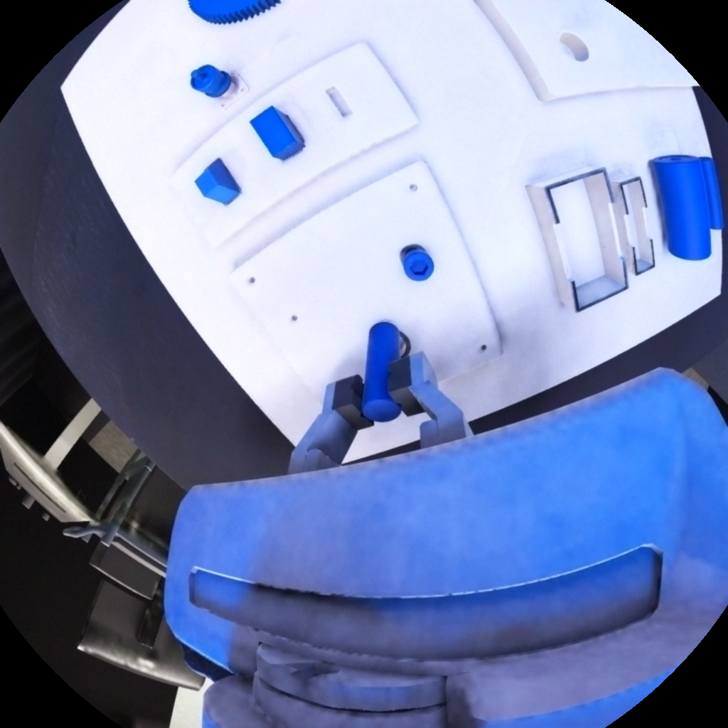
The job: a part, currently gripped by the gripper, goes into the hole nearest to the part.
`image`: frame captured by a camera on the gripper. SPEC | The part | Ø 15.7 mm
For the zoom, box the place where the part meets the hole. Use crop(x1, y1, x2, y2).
crop(330, 290, 500, 460)
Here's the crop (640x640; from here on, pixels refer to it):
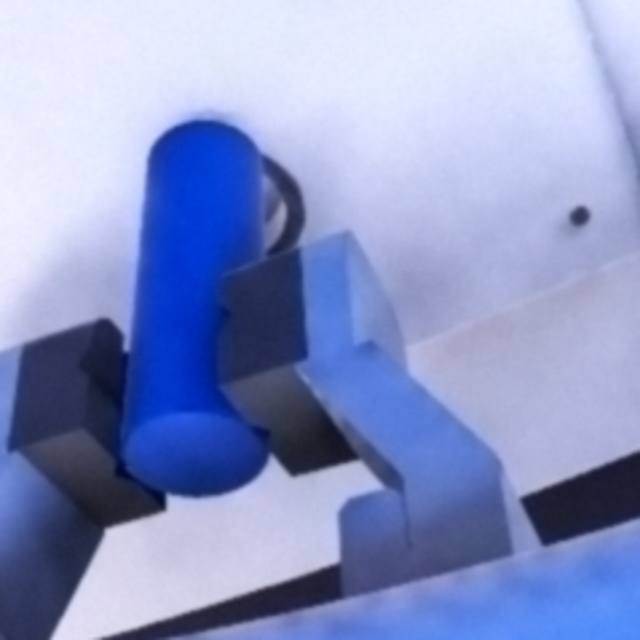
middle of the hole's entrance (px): [225, 216]
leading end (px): [204, 165]
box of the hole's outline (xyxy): [164, 161, 285, 268]
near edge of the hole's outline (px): [224, 161]
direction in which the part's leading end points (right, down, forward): [0.07, -0.69, 0.72]
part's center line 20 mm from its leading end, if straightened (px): [204, 240]
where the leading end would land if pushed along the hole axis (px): [205, 159]
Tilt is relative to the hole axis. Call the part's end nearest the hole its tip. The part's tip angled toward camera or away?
toward
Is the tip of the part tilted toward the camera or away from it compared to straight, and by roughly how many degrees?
Toward the camera, 11°
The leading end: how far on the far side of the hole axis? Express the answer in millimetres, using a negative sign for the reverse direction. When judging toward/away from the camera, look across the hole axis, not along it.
-9.0
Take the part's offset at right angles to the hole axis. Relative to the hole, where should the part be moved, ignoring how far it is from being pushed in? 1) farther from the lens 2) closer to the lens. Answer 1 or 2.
1
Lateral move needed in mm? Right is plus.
2.7 mm
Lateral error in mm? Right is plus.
-2.7 mm
